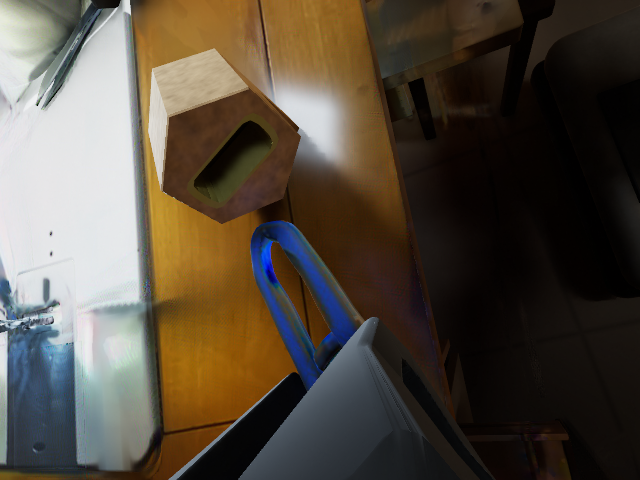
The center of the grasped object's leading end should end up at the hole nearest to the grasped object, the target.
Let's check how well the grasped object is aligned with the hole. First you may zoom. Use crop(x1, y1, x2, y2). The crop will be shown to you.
crop(90, 40, 430, 380)
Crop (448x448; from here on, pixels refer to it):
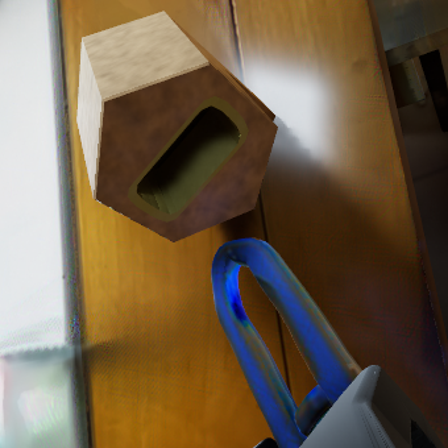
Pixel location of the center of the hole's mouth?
[189, 162]
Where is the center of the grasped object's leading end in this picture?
[227, 247]
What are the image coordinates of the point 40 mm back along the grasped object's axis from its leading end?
[307, 389]
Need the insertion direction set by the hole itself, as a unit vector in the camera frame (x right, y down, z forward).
[-0.41, -0.60, 0.69]
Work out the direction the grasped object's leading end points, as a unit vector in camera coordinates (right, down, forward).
[-0.49, -0.76, 0.43]
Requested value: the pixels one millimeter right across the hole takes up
4.3
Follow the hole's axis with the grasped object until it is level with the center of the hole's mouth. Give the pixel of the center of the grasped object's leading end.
[215, 224]
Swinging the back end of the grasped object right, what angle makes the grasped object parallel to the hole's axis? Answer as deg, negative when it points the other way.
-1.4
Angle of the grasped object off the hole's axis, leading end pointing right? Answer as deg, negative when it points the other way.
-1.4
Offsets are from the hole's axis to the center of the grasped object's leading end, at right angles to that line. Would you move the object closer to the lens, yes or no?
Yes
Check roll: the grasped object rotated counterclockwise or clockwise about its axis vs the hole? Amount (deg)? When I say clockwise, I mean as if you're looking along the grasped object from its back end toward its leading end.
counterclockwise, 0.9°
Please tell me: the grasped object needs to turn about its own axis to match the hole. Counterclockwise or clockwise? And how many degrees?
clockwise, 0.9°
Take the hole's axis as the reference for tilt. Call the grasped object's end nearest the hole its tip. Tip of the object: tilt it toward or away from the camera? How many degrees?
Away, 18.3°
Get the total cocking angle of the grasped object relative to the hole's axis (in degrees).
18.4°
